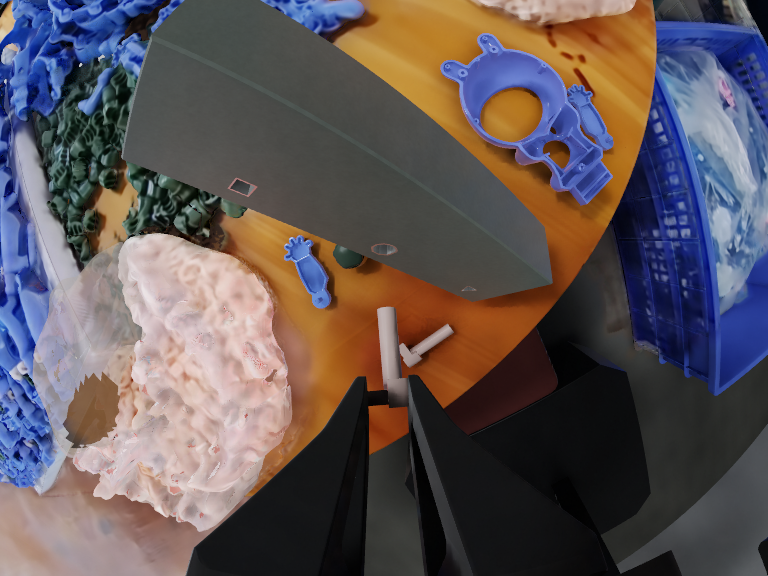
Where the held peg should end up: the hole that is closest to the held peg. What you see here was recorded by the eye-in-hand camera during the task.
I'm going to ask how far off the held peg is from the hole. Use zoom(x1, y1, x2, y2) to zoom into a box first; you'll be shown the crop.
zoom(300, 200, 540, 440)
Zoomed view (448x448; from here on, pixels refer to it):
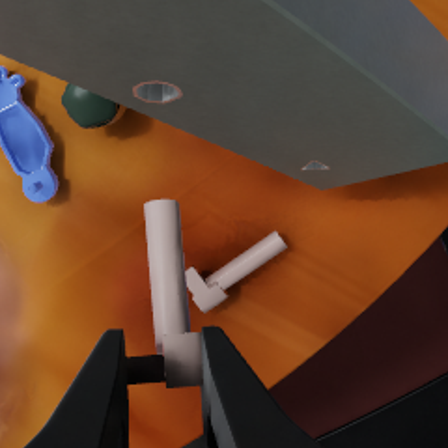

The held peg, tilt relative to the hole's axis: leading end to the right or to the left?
left

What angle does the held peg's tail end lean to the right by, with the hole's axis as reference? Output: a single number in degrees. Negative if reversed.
7

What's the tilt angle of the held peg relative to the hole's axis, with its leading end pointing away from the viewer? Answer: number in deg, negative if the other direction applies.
-1

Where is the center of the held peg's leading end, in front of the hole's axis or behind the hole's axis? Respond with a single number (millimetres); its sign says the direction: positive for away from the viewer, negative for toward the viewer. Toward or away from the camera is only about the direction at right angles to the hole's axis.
2.2

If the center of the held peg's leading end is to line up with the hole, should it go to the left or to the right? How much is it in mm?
left, 1.9 mm

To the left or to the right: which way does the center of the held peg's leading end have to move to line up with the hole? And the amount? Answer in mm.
left, 1.9 mm
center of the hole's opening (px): (156, 92)
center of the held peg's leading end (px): (161, 204)
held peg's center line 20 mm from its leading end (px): (170, 315)
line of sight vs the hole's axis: 64 deg
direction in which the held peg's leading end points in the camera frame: [-0.08, -0.95, 0.32]
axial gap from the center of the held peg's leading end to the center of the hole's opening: 20.9 mm
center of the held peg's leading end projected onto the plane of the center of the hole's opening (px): (166, 98)
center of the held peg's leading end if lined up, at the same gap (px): (151, 200)
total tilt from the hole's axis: 7 deg
